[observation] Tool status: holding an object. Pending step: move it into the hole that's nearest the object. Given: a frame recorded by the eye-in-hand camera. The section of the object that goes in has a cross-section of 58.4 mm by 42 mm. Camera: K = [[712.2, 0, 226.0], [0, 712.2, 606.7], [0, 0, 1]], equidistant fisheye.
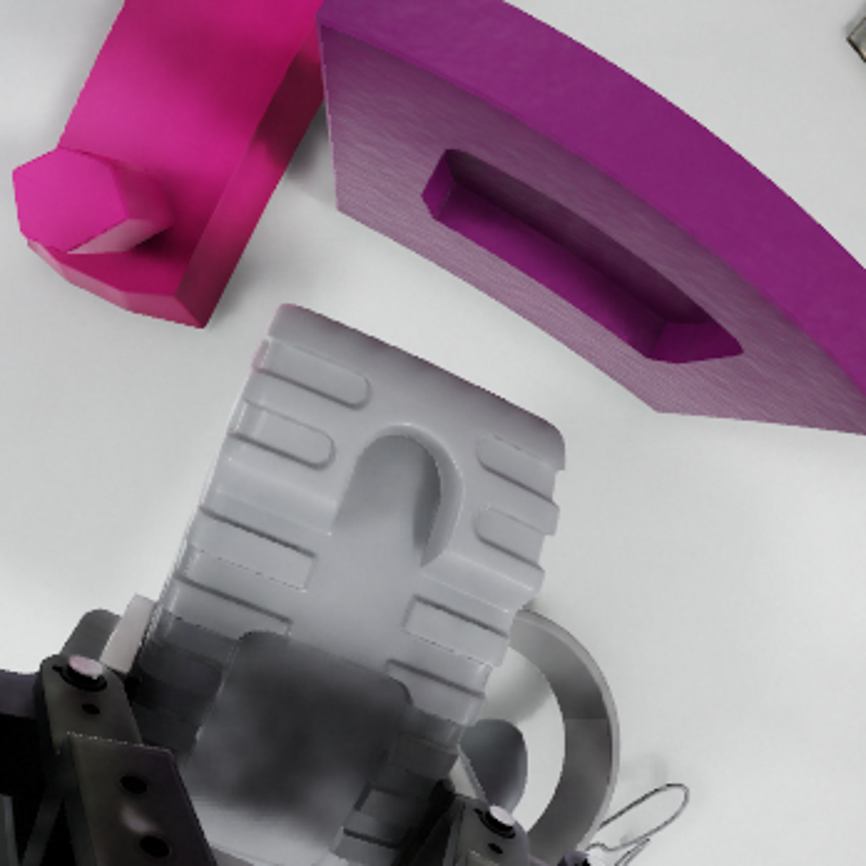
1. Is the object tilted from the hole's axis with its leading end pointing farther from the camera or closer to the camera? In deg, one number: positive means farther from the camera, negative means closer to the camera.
0.3
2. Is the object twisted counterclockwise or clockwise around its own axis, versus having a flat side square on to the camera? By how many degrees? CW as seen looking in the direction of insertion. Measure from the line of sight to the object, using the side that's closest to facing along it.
11.2° clockwise
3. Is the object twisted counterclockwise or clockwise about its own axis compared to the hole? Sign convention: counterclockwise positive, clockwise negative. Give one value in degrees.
-7.1
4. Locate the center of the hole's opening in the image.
[573, 266]
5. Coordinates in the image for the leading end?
[421, 361]
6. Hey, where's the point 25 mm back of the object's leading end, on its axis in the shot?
[369, 483]
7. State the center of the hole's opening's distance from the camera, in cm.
14.4 cm
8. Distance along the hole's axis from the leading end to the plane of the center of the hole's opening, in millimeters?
32 mm
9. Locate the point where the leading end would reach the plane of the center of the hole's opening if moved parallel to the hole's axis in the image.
[502, 220]
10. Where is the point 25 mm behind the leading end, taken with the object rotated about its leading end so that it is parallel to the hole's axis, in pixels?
[355, 475]
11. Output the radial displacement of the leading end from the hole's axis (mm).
16
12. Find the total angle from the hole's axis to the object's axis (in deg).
6.9
